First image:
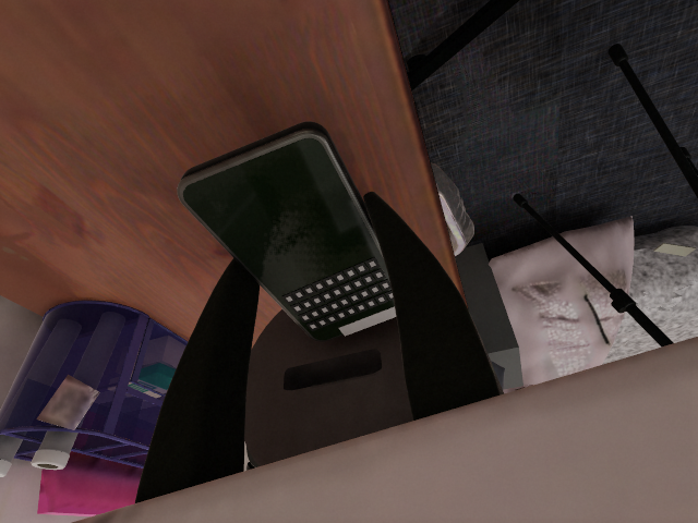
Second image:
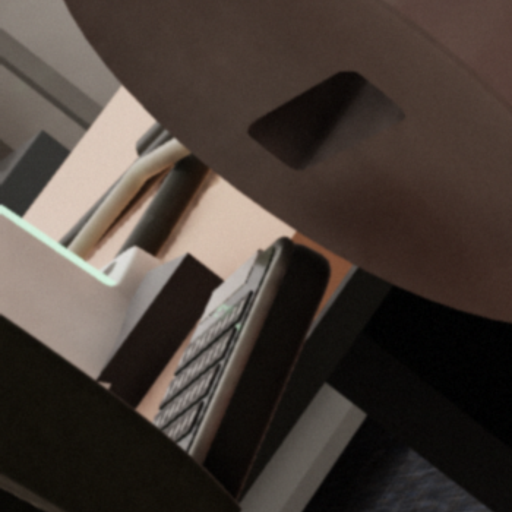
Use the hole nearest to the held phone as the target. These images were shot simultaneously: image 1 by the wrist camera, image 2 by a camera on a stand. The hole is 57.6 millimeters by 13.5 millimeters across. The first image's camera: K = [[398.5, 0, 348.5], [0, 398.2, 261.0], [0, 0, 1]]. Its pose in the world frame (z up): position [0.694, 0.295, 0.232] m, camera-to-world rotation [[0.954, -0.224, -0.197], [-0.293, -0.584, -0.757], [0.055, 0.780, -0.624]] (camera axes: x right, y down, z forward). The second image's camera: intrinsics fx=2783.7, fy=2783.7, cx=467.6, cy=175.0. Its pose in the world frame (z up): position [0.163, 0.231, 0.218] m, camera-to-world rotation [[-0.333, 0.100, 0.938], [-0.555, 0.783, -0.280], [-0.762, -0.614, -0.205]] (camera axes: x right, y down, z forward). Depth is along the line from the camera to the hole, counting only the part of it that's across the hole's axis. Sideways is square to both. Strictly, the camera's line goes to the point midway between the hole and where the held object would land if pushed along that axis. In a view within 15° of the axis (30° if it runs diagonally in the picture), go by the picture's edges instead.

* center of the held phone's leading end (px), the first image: x=365, y=321
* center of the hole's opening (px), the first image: x=330, y=370
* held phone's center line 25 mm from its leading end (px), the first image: x=342, y=290
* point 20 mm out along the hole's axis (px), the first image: x=314, y=355
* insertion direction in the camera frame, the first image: [0.38, 0.56, 0.74]
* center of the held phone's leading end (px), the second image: x=272, y=273
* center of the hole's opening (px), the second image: x=321, y=122
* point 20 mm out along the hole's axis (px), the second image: x=259, y=210
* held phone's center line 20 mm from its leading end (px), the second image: x=231, y=369
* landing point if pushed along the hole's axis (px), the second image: x=326, y=195
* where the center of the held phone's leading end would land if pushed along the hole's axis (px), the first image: x=377, y=336
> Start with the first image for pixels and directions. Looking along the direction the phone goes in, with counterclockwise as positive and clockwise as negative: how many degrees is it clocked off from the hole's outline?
6°
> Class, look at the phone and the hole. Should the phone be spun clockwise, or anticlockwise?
clockwise
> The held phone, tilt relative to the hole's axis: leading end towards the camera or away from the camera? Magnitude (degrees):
11° towards
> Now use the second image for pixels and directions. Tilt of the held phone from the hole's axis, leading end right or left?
left
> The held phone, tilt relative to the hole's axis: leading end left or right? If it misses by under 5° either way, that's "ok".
left
